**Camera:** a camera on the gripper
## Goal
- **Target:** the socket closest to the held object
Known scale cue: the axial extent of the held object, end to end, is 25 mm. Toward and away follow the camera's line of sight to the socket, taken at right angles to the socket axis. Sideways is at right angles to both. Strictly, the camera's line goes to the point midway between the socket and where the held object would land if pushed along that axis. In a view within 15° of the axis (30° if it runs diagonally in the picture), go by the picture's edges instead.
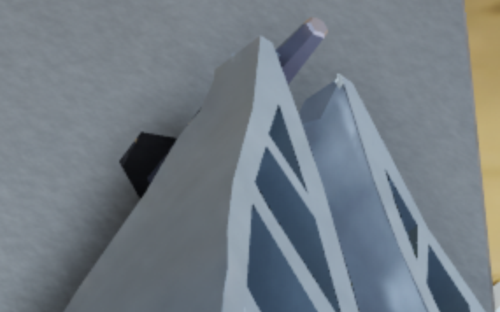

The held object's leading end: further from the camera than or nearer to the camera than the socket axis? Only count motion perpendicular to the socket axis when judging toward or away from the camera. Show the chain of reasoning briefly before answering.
Leading end at (179, 193), socket at (162, 168)
Gap along the axis ≈ 2.4 mm
Pushed straight in, it lands at (171, 206)
Its miss has a component of 28.0 px nearer to the camera
Scale that way ≈ 8.92 px/mm
Offset = 28.0 / 8.92 = 3.1 mm
Final answer: nearer

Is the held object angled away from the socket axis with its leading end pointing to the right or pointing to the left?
left

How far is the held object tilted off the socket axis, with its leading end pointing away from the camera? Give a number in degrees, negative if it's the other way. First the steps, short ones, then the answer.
If it were straight, the held object would be seen about 36° from end-on
It's seen about 46° from end-on
Its tail end leans 46 - 36 = 10° further from the camera, so its leading end points nearer to the camera
Final answer: -10

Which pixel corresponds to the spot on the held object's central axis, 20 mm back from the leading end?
(286, 56)

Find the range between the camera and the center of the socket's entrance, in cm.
18.2 cm
